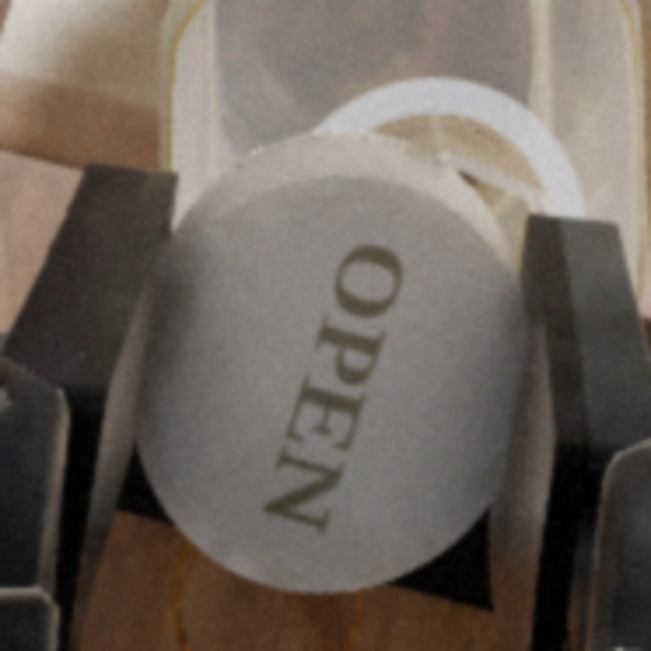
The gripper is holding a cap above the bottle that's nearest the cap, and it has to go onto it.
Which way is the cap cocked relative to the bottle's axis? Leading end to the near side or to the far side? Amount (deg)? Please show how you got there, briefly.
If it were straight, the cap would be seen about 16° from end-on
It's seen about 13° from end-on
Its tail end leans 16 - 13 = 3° to the near side, so its leading end points to the far side
=> far side, 3°

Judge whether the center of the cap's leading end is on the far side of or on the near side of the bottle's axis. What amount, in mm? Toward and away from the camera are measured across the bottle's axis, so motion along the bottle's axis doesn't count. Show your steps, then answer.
Leading end at (334, 318), bottle at (442, 295)
Gap along the axis ≈ 11.5 mm
Pushed straight on, it lands at (332, 279)
Its miss has a component of 38.5 px to the near side
Scale that way ≈ 11.17 px/mm
Offset = 38.5 / 11.17 = 3.4 mm
=> near side, 3.4 mm

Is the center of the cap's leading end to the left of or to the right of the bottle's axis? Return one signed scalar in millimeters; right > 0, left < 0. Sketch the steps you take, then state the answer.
Leading end at (334, 318), bottle at (442, 295)
Gap along the axis ≈ 11.5 mm
Pushed straight on, it lands at (332, 279)
Its miss has a component of 106.1 px left
Scale that way ≈ 11.11 px/mm
Offset = 106.1 / 11.11 = 9.5 mm
=> -9.5

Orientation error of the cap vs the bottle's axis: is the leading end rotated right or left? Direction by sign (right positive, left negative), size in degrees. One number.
1

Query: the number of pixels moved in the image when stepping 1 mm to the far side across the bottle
11.1
